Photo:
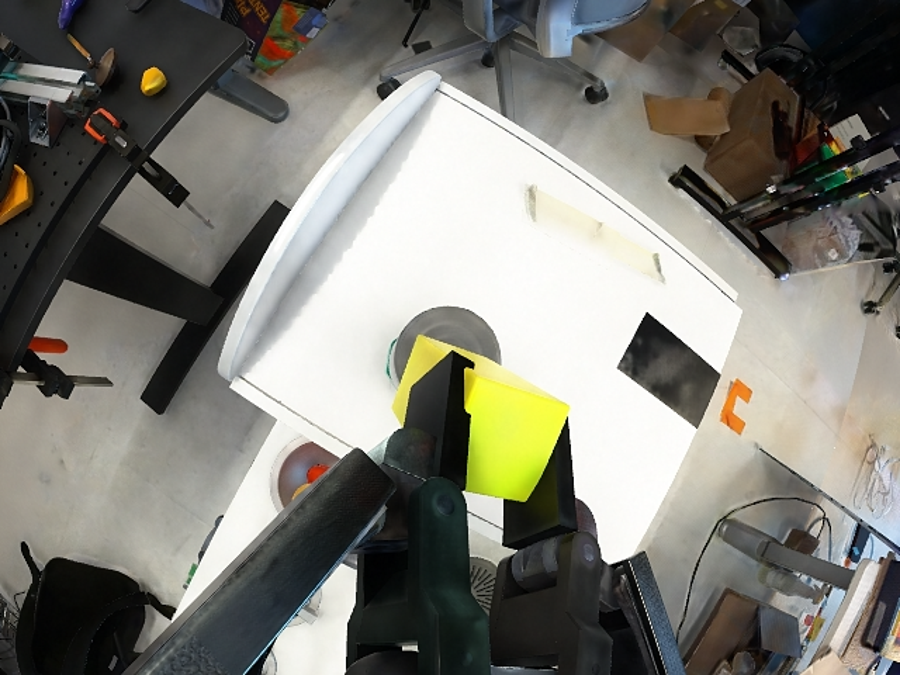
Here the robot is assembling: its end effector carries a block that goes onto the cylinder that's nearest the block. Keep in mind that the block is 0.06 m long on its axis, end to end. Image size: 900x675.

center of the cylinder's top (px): (447, 361)
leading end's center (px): (439, 382)
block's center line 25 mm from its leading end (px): (461, 403)
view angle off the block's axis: 23°
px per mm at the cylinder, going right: 2.5

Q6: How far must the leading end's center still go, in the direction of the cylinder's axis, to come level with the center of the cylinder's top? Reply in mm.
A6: Hard to tell when looking along the axis: roughly 0 to 18 mm. A side view would settle it.
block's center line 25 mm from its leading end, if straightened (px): (450, 383)
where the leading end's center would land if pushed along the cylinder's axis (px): (436, 382)

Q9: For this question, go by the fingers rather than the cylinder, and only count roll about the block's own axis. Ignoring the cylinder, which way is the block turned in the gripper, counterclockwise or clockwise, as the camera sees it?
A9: It's turned counterclockwise in the gripper.

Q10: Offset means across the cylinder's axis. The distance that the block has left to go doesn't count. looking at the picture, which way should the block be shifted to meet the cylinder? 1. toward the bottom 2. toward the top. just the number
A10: 2

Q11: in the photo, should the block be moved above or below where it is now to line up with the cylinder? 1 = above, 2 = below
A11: 1

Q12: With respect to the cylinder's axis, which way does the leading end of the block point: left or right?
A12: left

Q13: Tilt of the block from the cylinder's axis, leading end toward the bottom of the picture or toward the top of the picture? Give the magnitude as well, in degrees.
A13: up, 15°
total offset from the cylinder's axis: 9 mm
